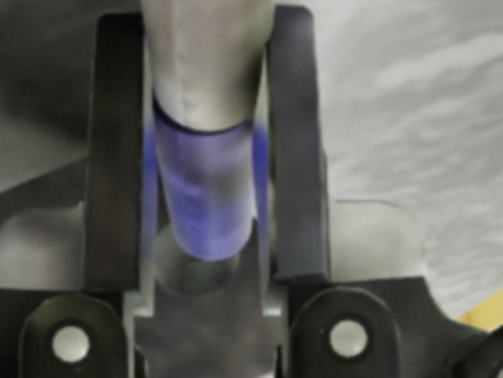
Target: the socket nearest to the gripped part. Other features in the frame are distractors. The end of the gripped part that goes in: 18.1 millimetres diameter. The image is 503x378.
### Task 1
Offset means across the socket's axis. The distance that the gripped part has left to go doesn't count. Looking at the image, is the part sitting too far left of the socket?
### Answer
No
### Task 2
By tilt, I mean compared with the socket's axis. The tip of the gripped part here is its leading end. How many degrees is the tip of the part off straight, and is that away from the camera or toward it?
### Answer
9°, away from the camera
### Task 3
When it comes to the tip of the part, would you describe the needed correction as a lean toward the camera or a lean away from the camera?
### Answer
Toward
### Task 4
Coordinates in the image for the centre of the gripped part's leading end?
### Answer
[211, 222]
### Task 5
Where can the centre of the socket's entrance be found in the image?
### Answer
[194, 256]
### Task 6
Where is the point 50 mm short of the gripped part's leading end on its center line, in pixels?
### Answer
[199, 123]
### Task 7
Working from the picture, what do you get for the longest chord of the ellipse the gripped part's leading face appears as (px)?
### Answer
80 px
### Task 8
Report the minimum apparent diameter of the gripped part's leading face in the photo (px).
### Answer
76 px
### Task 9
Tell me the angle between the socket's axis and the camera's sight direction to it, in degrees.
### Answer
26°
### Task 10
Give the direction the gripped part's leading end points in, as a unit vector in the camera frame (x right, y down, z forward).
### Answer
[0.04, 0.52, 0.85]
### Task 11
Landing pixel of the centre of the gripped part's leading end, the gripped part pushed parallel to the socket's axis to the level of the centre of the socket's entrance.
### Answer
[216, 252]
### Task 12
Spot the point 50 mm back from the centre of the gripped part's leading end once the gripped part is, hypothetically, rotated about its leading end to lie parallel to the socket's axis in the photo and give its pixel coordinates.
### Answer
[192, 83]
